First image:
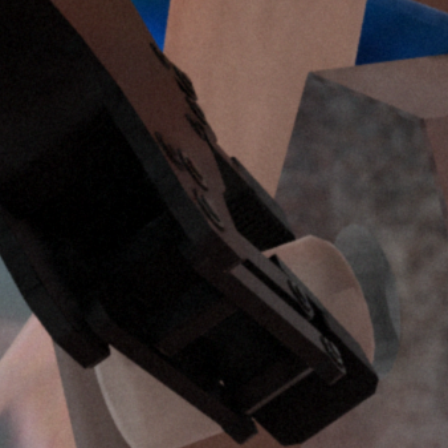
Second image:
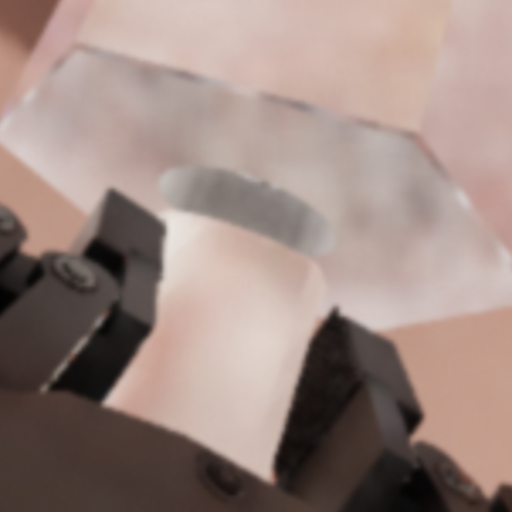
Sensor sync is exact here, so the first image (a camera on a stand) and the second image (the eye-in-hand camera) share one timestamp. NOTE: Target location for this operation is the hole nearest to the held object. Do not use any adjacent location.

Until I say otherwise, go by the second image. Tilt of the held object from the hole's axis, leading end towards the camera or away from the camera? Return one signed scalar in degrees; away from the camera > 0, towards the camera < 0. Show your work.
If it were straight, the held object would be seen about 70° from end-on
It's seen about 81° from end-on
Its tail end leans 81 - 70 = 11° away from the camera, so its leading end points towards the camera
Final answer: -11
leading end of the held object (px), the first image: (341, 305)
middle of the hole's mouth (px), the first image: (363, 302)
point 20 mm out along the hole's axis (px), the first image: (247, 321)
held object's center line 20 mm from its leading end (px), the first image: (226, 346)
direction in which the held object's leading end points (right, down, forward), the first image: [0.91, -0.32, 0.27]
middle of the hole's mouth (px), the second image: (245, 214)
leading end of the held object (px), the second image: (240, 242)
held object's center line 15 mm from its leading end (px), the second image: (201, 356)
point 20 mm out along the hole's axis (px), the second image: (196, 359)
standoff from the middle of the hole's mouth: 4.1 mm
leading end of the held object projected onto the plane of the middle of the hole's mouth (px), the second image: (249, 214)
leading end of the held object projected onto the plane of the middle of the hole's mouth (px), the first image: (364, 301)
